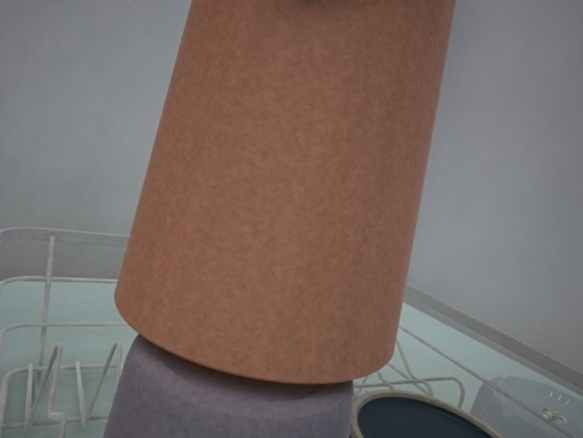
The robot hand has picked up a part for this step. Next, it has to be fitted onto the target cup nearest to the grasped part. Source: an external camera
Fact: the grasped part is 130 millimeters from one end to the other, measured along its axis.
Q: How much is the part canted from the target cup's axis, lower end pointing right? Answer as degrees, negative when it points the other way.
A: 0

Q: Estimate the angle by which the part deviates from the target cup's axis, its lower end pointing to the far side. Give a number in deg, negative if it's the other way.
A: 1

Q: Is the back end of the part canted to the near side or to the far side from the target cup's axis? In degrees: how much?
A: Near side, 1°

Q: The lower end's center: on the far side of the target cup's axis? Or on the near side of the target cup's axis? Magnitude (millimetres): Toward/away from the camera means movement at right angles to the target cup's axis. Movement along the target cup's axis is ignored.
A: Far side, 21.3 mm

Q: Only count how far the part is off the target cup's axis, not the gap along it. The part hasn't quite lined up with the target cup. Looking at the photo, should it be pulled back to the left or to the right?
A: It should be pulled back to the left.

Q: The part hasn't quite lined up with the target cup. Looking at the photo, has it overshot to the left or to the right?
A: It has overshot to the right.
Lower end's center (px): (258, 308)
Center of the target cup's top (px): (247, 349)
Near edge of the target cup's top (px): (233, 412)
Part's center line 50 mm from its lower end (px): (292, 154)
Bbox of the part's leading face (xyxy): [113, 263, 393, 384]
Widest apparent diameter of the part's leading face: 285 px
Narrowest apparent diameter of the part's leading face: 109 px

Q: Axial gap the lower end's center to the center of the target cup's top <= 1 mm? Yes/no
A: No
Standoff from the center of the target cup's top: 4.3 mm
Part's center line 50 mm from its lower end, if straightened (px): (291, 153)
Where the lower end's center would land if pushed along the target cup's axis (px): (256, 320)
